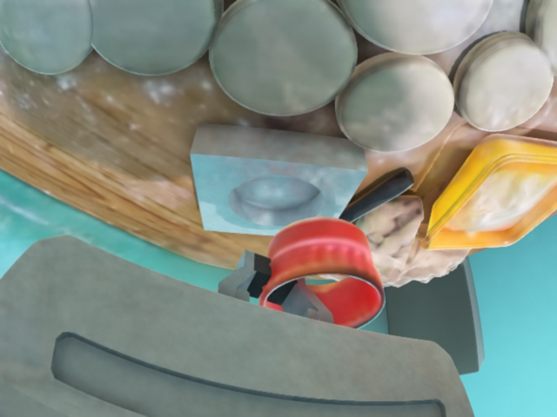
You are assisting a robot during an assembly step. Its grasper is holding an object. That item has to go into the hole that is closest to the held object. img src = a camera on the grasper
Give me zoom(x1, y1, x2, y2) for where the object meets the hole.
zoom(160, 100, 460, 400)
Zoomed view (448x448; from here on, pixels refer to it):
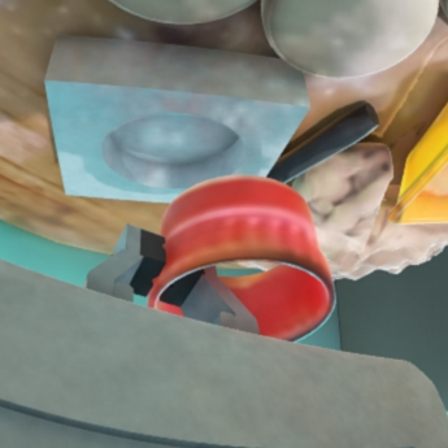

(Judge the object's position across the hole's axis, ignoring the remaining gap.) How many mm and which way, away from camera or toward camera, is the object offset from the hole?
4.7 mm toward the camera.

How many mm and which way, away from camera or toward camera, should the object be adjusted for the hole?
4.7 mm away from the camera.

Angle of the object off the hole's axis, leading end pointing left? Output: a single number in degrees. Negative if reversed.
0

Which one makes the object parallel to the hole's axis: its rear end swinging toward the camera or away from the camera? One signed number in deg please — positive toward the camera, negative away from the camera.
-21

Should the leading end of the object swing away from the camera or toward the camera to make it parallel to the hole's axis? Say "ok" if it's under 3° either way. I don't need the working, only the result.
Toward

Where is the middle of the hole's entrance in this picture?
[173, 155]

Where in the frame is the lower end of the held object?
[236, 233]

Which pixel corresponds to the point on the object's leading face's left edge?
[160, 233]

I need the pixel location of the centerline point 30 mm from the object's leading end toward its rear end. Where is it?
[240, 291]

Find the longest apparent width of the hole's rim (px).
144 px

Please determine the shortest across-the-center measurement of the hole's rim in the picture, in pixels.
76 px

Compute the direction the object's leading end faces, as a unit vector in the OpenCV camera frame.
[0.04, -0.62, 0.78]

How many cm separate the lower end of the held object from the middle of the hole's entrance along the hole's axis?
4.19 cm

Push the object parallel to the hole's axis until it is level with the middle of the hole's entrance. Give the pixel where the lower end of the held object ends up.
[232, 149]
